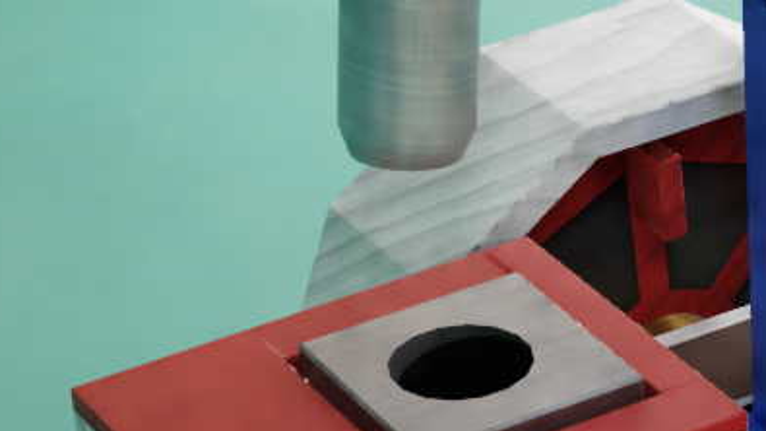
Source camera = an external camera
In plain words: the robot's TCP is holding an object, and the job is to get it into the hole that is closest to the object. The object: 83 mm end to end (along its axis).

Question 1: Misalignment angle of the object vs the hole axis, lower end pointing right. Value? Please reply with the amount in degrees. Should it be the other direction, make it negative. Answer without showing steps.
-6

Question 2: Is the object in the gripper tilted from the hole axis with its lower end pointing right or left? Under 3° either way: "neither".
Left

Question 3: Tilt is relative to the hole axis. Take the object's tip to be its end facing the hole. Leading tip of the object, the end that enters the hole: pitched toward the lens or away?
Toward the lens

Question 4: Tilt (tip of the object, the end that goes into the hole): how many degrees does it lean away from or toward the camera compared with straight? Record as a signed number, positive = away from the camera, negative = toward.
-9°

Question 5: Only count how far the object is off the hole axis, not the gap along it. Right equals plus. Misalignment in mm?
-3.8 mm

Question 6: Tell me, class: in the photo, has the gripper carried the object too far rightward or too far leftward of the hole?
It has carried it too far leftward.

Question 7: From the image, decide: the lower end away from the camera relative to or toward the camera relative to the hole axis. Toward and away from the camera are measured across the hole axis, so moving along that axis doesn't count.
Away

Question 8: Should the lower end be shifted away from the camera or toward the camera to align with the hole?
Toward
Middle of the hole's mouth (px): (461, 362)
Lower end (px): (406, 152)
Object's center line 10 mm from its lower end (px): (408, 56)
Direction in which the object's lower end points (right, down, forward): [-0.05, 0.92, 0.38]
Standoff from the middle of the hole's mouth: 19.8 mm
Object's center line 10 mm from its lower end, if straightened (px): (398, 63)
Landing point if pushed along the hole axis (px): (420, 322)
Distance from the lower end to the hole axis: 9.3 mm
